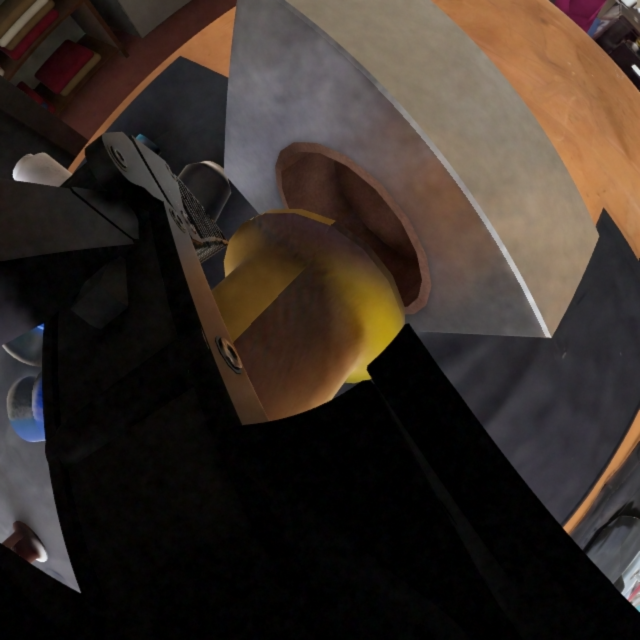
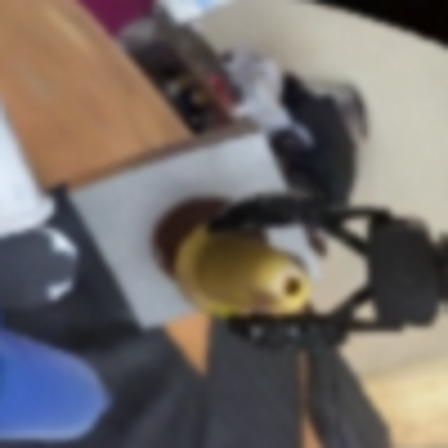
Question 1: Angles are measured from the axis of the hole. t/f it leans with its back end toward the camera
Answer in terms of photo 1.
true
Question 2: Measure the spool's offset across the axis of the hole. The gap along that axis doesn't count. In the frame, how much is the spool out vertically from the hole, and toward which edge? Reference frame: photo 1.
11.9 mm, toward the bottom edge
